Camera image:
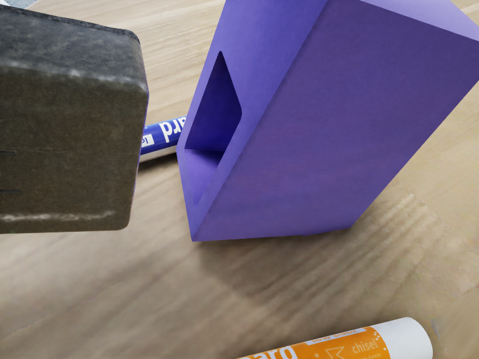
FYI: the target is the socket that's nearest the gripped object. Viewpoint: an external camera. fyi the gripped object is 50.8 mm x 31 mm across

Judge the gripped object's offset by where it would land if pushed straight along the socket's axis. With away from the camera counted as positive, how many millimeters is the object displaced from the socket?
-16.3 mm

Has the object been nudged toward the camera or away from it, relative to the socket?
Toward it

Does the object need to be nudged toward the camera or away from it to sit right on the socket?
Away from it

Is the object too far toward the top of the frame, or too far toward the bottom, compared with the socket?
Too far toward the bottom

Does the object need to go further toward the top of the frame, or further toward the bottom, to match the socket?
Further toward the top
